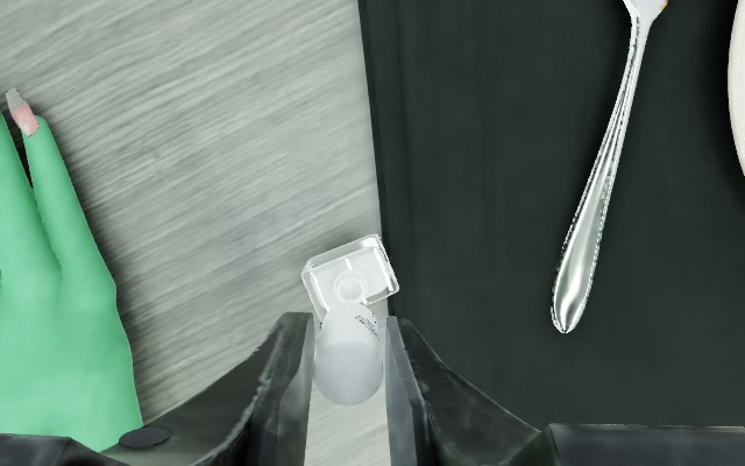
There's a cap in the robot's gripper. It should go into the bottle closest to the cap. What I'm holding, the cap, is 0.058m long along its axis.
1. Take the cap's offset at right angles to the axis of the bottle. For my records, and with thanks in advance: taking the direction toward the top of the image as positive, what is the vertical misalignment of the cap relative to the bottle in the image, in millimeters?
-2.0 mm
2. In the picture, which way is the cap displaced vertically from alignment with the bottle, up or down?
Down
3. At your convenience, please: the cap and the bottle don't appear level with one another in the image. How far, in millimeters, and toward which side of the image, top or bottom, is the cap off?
Toward the bottom, 2.0 mm
